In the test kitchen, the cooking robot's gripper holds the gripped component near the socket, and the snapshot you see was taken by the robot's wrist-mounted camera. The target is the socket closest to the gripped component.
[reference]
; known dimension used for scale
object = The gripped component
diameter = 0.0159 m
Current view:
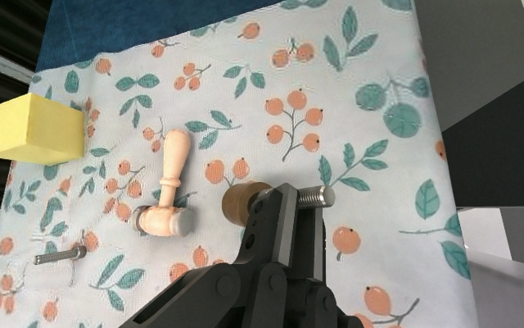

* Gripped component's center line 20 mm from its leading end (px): (286, 200)
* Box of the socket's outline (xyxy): [247, 192, 272, 220]
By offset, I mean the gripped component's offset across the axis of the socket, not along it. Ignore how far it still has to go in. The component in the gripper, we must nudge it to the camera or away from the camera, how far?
Away from the camera, 9 mm.
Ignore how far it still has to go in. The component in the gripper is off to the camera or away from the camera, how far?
To the camera, 9 mm.
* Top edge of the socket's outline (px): (261, 192)
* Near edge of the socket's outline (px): (247, 205)
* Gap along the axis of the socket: 0.024 m
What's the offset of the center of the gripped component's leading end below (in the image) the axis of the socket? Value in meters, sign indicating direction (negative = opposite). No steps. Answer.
-0.003
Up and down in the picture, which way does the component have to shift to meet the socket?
Down
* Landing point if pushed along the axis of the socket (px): (249, 200)
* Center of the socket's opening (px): (260, 206)
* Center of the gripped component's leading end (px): (266, 202)
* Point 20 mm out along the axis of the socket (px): (274, 208)
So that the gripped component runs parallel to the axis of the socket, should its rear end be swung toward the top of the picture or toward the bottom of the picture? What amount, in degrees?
Down, 6°
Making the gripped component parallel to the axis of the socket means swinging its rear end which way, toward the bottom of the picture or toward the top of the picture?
Down
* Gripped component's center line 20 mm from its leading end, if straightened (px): (285, 204)
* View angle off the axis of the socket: 29°
